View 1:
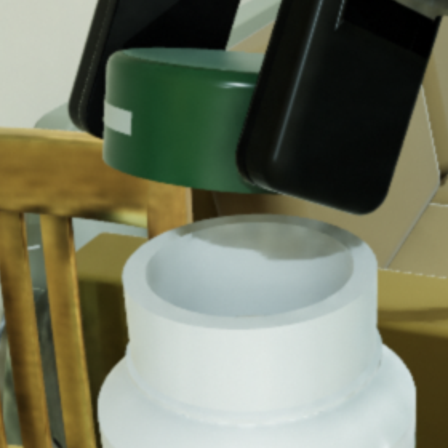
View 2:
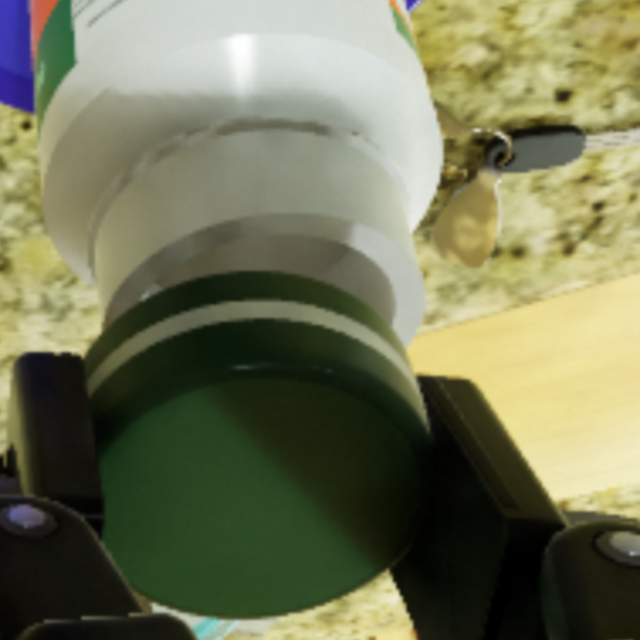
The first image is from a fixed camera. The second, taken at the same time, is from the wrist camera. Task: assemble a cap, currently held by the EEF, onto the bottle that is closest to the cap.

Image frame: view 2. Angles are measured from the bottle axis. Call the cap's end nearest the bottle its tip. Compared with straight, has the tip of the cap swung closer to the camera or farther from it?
farther
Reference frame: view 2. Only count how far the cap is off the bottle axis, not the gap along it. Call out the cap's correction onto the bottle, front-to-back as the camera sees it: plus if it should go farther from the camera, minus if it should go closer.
+3.0 mm
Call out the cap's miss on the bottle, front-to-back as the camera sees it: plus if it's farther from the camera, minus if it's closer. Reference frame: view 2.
-3.0 mm
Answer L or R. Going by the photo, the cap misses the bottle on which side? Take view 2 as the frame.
L
